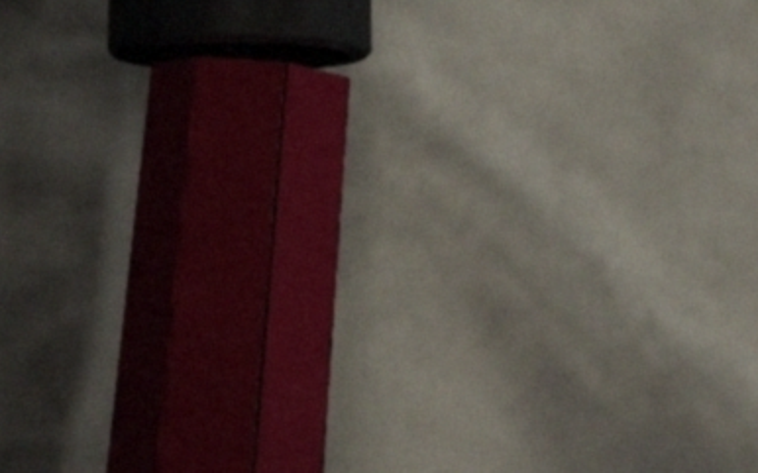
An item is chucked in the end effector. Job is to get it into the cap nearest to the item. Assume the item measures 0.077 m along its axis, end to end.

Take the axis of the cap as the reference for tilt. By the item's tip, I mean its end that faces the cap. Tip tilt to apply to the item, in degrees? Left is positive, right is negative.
+5°
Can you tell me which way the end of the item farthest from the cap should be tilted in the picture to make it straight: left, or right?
Right
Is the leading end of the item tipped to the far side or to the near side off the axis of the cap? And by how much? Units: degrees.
Far side, 4°
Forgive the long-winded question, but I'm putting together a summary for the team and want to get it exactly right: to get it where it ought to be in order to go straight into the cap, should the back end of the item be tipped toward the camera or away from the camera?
Away
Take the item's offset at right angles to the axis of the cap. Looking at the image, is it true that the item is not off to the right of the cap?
No
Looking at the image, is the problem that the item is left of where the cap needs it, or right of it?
It's right of it.
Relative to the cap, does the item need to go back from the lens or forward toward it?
Back from the lens, 2.0 mm.
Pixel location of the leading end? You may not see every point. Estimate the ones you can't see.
[254, 77]
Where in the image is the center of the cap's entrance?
[242, 57]
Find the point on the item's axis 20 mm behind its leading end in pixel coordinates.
[224, 414]
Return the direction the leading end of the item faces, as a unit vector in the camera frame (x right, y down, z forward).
[0.07, -0.98, 0.17]
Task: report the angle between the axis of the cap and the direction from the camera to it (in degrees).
83°
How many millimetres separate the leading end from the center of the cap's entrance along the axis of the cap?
1.5 mm
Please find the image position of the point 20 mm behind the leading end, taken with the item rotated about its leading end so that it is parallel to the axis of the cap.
[254, 408]
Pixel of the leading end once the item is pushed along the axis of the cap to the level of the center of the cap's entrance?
[254, 53]
